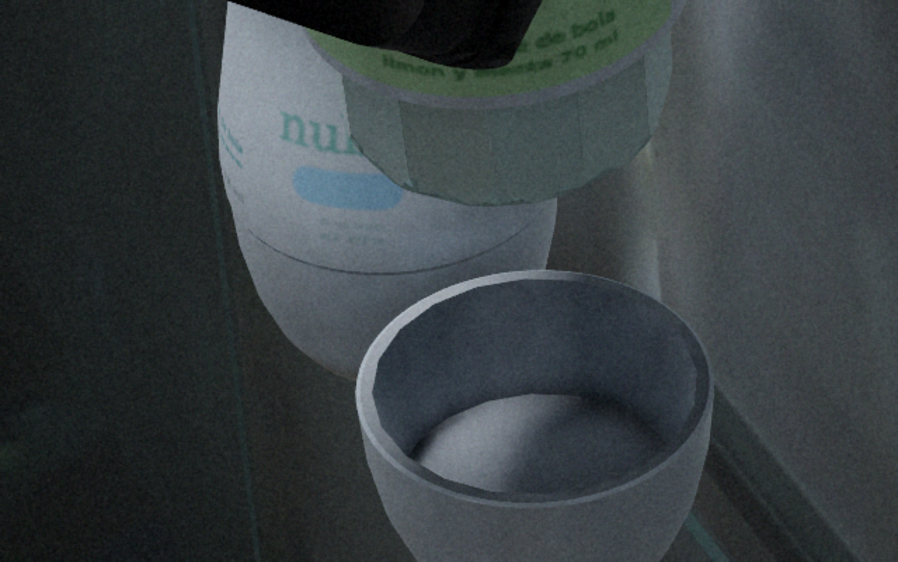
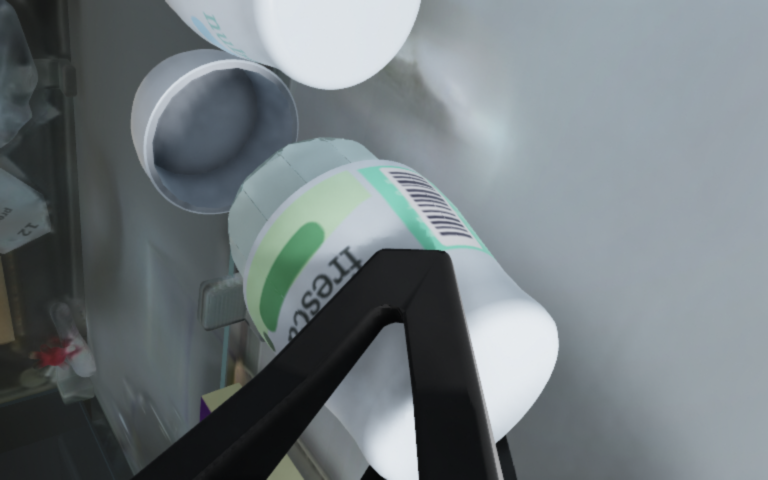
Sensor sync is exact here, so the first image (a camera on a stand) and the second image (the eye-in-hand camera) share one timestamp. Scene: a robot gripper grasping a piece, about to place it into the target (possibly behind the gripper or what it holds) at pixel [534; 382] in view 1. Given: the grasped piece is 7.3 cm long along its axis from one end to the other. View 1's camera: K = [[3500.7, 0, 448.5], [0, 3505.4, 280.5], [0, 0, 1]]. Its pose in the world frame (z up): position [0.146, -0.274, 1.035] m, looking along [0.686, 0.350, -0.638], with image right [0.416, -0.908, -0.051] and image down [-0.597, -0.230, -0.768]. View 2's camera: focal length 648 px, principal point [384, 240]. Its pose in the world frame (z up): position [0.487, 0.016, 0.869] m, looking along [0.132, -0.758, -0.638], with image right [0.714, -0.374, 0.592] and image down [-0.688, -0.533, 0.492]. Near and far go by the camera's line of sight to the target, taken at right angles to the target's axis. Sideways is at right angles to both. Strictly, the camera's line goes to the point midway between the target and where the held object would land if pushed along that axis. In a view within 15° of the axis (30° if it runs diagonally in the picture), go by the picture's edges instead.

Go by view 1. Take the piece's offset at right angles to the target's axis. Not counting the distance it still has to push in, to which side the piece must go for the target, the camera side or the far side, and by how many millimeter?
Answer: To the camera side, 1.2 mm.
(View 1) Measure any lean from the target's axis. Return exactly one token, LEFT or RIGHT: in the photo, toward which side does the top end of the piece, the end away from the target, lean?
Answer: LEFT
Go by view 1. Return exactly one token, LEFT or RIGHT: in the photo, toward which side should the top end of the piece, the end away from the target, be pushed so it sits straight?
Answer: RIGHT
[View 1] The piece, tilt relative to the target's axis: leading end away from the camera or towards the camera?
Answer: away
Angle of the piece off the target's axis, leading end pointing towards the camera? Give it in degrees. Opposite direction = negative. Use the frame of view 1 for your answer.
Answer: -4
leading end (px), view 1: [505, 95]
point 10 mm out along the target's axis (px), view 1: [531, 331]
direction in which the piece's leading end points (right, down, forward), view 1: [0.09, 0.72, 0.69]
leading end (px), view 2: [308, 212]
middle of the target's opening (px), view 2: [227, 141]
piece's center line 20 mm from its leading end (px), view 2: [344, 254]
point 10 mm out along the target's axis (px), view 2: [241, 154]
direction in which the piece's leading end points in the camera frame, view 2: [-0.53, -0.55, 0.65]
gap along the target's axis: 52.5 mm
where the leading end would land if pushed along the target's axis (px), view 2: [223, 136]
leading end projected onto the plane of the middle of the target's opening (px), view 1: [519, 377]
